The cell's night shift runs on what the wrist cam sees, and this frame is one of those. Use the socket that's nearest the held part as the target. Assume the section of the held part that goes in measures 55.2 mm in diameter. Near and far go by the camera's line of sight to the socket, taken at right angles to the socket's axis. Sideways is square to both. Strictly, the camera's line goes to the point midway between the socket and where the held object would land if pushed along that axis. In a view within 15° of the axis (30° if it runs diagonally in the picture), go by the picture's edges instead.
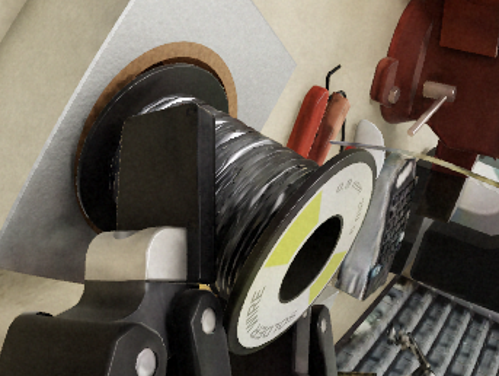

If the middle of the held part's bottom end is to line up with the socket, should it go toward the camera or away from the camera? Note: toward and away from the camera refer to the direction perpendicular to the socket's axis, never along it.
Away
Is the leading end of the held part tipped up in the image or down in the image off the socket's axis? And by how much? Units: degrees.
Up, 5°
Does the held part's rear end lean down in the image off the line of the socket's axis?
Yes
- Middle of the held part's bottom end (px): [158, 153]
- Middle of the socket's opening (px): [166, 149]
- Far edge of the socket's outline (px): [212, 175]
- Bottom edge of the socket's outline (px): [122, 231]
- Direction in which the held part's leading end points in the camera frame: [-0.72, -0.42, 0.55]
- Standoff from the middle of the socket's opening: 4 mm
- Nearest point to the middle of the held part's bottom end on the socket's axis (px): [176, 154]
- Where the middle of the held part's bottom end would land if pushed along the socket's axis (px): [149, 148]
